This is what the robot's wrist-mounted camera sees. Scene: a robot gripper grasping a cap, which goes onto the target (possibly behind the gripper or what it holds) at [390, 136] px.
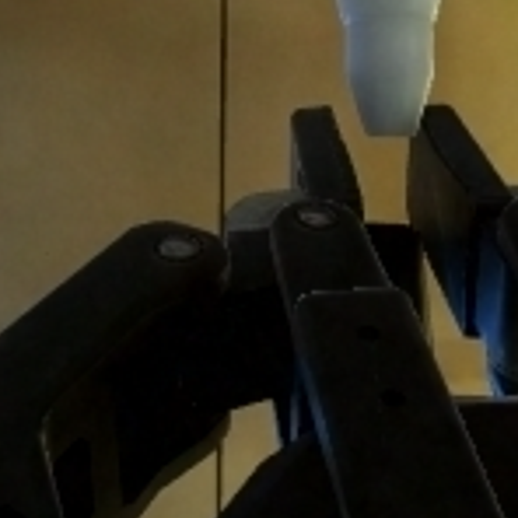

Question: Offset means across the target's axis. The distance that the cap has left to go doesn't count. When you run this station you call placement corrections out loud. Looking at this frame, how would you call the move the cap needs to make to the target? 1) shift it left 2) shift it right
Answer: 2
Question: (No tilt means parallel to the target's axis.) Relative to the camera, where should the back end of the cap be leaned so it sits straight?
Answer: Toward the camera
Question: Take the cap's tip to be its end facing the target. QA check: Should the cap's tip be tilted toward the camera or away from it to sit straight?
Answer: The tip should be tilted 5° away from the camera.
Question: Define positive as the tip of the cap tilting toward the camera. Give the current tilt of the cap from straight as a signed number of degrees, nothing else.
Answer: 5
